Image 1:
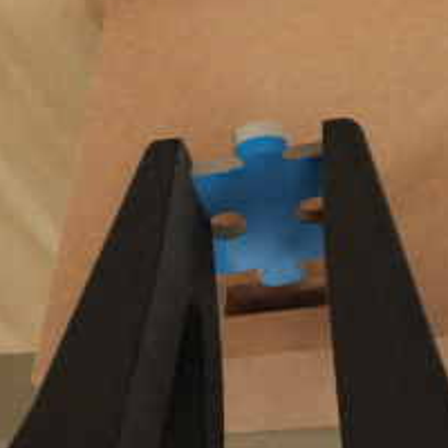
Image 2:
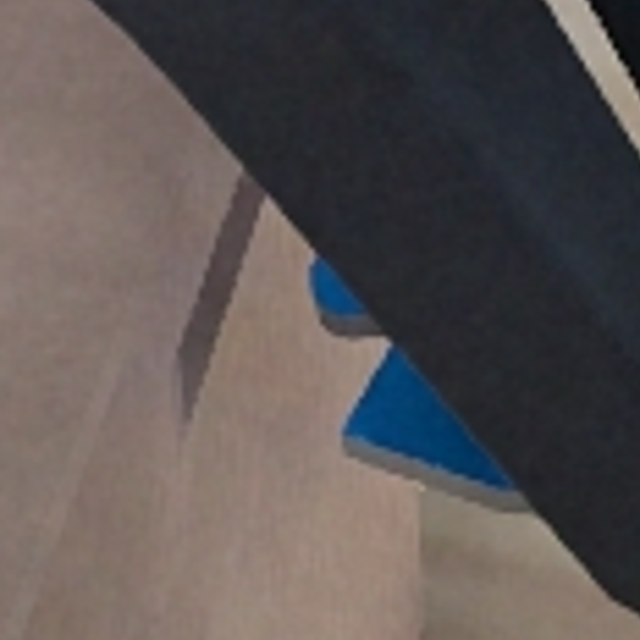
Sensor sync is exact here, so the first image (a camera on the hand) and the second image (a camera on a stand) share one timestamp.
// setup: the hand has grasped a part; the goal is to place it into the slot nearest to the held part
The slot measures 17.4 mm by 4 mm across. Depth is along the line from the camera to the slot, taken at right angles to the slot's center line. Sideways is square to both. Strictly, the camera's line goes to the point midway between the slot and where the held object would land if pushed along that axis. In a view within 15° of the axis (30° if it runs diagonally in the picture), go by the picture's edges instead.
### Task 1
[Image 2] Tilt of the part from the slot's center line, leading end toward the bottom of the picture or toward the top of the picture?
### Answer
Up

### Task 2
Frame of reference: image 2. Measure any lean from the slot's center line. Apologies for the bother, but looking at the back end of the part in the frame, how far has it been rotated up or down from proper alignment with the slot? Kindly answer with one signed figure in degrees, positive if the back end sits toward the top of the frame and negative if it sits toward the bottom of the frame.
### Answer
-12°

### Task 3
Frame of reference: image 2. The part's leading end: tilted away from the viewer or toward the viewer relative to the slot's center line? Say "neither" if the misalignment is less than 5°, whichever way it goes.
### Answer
Away

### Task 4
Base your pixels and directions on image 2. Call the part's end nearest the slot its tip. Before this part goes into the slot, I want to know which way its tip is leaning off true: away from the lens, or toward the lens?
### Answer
Away from the lens

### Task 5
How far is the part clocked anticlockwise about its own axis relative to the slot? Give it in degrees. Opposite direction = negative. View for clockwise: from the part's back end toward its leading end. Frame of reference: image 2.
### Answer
13

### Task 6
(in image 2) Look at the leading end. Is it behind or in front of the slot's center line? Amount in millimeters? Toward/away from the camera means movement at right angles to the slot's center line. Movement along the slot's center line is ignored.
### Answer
In front, 0.2 mm
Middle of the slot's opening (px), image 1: (291, 294)
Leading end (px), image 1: (282, 278)
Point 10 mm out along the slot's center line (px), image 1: (258, 255)
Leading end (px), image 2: (321, 263)
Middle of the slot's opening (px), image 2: (230, 248)
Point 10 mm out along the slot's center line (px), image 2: (467, 270)
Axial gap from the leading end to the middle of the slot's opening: 3.9 mm
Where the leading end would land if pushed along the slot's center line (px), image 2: (229, 254)
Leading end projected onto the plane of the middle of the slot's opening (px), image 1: (294, 293)
